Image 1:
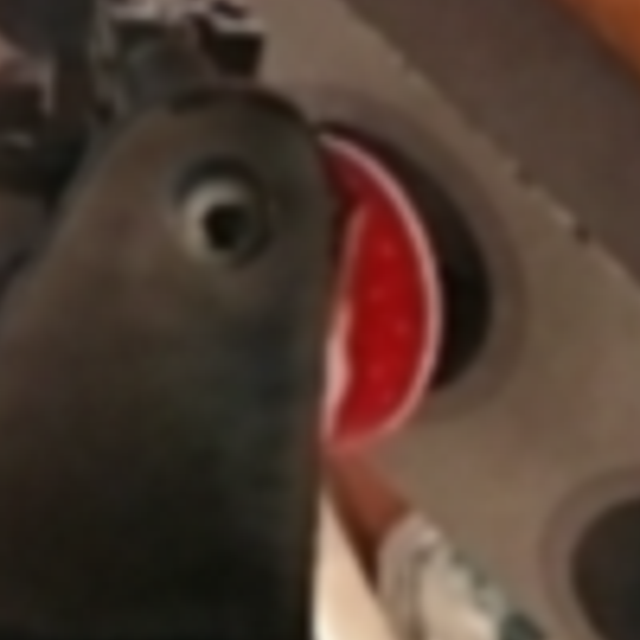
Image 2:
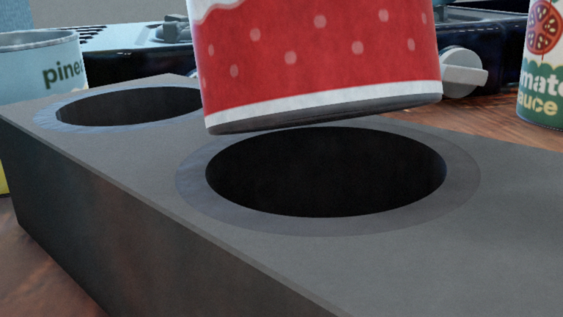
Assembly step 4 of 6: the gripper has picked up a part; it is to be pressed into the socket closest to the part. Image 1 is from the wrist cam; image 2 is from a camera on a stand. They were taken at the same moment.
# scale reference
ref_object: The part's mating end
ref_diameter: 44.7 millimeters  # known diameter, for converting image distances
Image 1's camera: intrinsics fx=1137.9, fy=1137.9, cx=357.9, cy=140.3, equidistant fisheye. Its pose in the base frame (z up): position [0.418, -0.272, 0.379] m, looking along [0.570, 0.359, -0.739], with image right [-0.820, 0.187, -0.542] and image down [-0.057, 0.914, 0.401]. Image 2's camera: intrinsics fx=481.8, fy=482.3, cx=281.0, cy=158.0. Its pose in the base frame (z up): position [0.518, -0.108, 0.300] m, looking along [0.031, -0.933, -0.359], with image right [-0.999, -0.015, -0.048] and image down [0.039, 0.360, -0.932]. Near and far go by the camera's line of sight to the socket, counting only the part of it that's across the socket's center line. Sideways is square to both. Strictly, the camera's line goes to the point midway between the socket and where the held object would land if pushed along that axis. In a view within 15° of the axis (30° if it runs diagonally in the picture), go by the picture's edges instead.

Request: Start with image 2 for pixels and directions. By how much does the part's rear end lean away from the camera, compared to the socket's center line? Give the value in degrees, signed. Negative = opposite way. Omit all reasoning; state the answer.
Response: 19
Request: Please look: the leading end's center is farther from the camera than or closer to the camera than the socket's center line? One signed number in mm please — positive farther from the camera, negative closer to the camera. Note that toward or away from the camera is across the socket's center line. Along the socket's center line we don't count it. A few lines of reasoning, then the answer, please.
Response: Image 2: leading end at [323, 119], socket at [323, 161]
Image 1: leading end at [318, 289], socket at [351, 264]
Let g be the gap along the axis, d the offset away from image 2's camera, and s the offset to the right in image 2
s ≈ 0.1 mm
In image 2 it looks 8.0 mm out along the axis: 0.93 g + 0.37 d = 8.0
In image 1 it looks 5.8 mm out along the axis: 0.73 g - 0.46 d - 0.51 s = 5.8
Solving: g = 8.4 mm, d = 0.6 mm
Answer: 0.6
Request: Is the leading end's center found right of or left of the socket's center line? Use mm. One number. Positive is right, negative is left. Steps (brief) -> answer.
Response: Leading end at [323, 119], socket at [323, 161]
Gap along the axis ≈ 8.4 mm
Pushed straight in, it lands at [323, 160]
Its miss has a component of 0.4 px right
Scale that way ≈ 5.12 px/mm
Offset = 0.4 / 5.12 = 0.1 mm
Answer: 0.1
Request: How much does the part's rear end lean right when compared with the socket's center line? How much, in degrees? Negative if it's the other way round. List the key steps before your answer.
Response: Leading end at [323, 119]
20 mm back along its center line: [308, 14]
If it were straight, that would be at [321, 9]
The difference has a component of 13.3 px left
At about 5.5 px/mm, that's 13.3 / 5.5 = 2.4 mm
Its rear end leans asin(2.4 / 20) = 7° that way, so its leading end points right
Answer: -7
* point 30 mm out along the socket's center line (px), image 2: [320, 0]
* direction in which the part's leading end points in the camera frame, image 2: [0.14, 0.99, 0.03]
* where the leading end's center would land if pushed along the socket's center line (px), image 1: [351, 261]
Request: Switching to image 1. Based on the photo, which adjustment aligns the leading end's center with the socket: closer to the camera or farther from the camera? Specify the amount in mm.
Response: 0.4 mm farther
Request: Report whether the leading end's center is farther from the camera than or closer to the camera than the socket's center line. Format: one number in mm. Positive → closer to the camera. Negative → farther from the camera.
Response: 0.4
